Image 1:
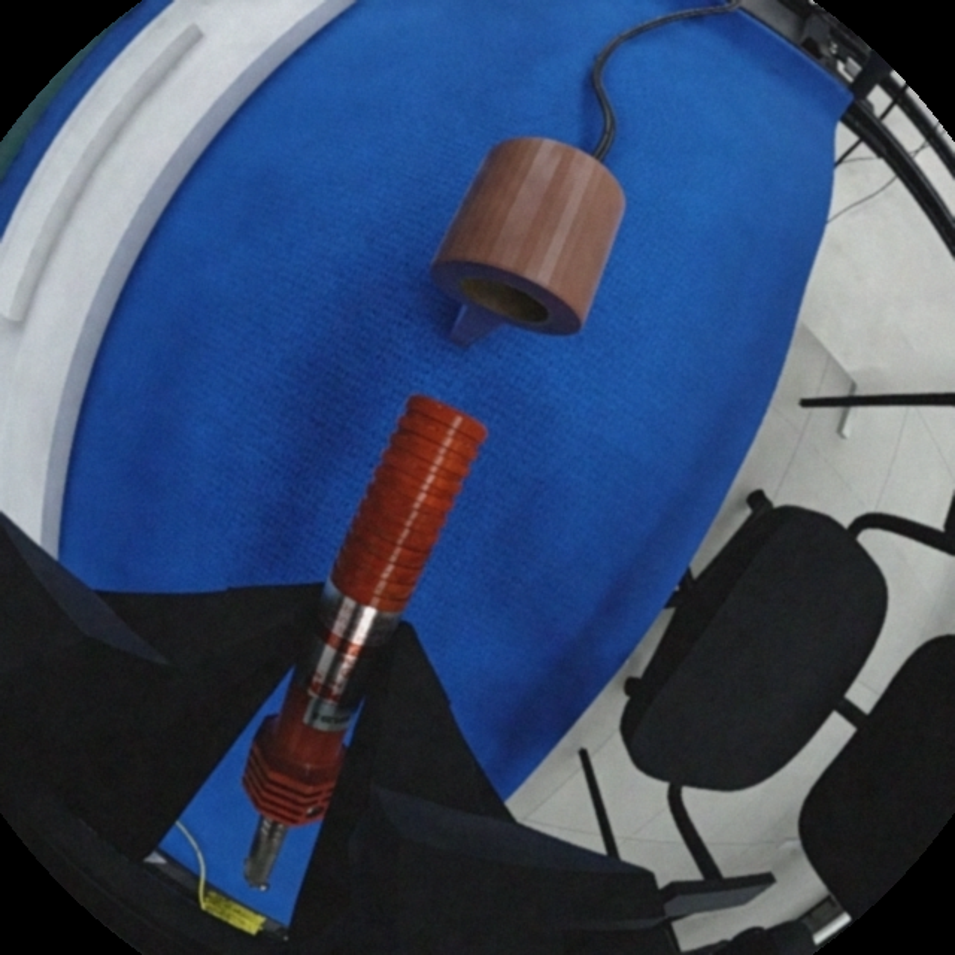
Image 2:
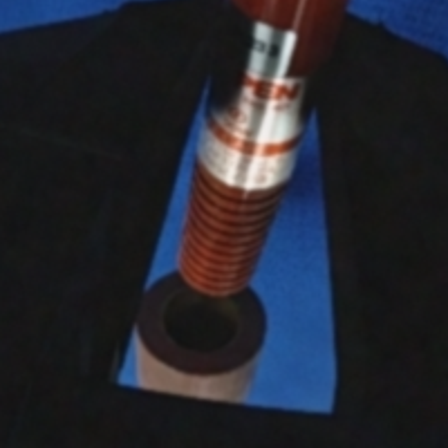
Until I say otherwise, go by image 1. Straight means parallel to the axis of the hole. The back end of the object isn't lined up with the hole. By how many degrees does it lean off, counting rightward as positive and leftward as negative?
-5°
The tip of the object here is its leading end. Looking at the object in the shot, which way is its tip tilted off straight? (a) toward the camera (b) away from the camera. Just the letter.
b
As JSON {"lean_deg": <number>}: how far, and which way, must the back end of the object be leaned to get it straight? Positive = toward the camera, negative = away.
{"lean_deg": -5}
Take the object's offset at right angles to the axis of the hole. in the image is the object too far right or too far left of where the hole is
too far left
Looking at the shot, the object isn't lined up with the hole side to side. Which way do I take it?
Right
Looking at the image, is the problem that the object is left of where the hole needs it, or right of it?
It's left of it.
